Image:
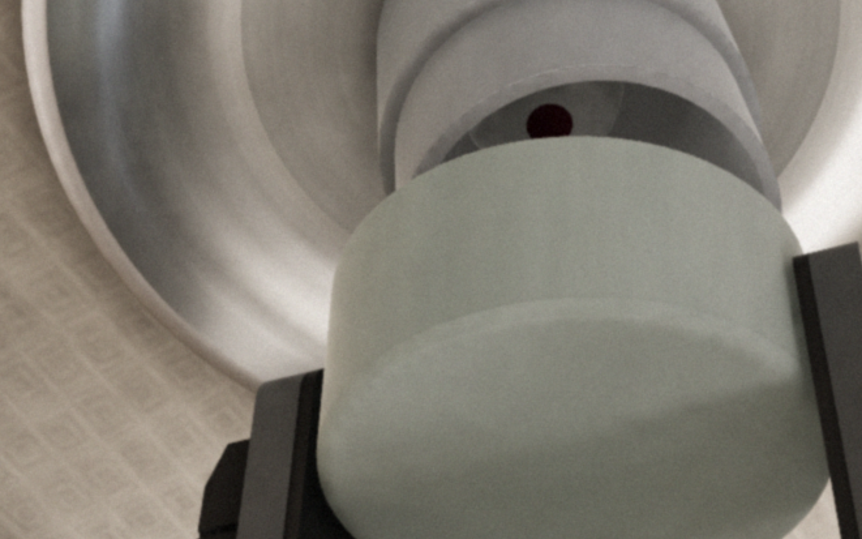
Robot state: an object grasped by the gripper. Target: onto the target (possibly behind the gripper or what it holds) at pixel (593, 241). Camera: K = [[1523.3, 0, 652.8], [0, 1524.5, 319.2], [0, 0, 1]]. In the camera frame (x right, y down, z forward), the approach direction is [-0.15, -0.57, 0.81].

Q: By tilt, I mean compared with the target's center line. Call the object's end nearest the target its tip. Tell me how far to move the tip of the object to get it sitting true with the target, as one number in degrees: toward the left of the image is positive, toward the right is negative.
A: 7°
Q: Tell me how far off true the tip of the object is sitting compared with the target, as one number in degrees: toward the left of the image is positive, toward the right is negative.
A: -7°
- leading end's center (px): [573, 309]
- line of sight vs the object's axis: 49°
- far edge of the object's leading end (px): [610, 444]
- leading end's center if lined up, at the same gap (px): [608, 308]
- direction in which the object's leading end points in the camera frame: [-0.07, -0.76, 0.64]
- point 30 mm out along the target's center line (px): [630, 400]
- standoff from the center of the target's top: 13.7 mm
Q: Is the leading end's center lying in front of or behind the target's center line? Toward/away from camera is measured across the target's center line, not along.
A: in front
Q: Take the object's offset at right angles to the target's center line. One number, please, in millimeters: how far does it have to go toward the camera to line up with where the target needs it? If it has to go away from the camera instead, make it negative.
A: -0.8 mm
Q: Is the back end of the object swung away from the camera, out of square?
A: Yes
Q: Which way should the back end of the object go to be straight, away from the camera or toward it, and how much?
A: Toward the camera, 14 degrees.
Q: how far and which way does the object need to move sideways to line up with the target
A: 3.8 mm right
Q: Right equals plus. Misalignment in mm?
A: -3.8 mm
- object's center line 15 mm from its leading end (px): [577, 420]
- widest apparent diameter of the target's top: 387 px
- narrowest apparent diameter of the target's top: 321 px
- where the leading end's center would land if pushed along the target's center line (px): [560, 242]
